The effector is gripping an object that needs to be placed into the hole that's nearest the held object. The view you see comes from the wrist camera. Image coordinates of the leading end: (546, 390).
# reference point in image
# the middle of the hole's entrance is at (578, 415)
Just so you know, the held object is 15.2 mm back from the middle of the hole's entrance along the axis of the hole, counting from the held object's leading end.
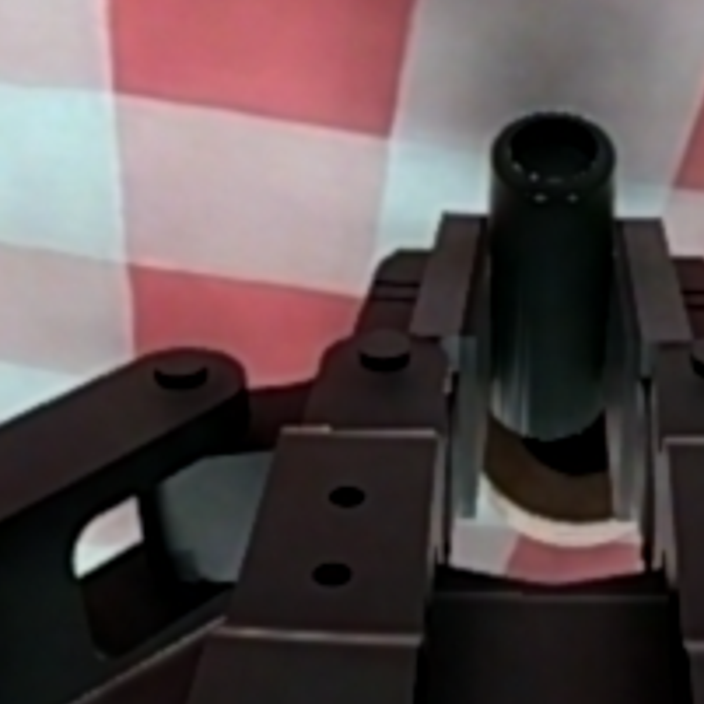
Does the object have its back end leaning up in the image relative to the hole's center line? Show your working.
Leading end at (546, 390)
30 mm back along its center line: (551, 235)
If it were straight, that would be at (549, 316)
The difference has a component of 86.6 px up in the image
At about 8.22 px/mm, that's 86.6 / 8.22 = 10.5 mm
Its back end leans asin(10.5 / 30) = 20° that way, so its leading end points down in the image
So: yes
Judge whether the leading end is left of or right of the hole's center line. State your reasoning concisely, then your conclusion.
Leading end at (546, 390), hole at (578, 415)
Gap along the axis ≈ 15.2 mm
Pushed straight in, it lands at (545, 419)
Its miss has a component of 33.0 px left
Scale that way ≈ 6.97 px/mm
Offset = 33.0 / 6.97 = 4.7 mm
So: left
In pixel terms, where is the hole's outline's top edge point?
(579, 356)
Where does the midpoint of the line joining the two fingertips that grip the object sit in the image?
(550, 308)
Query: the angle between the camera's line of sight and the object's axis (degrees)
37 deg
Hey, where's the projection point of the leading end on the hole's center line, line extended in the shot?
(582, 386)
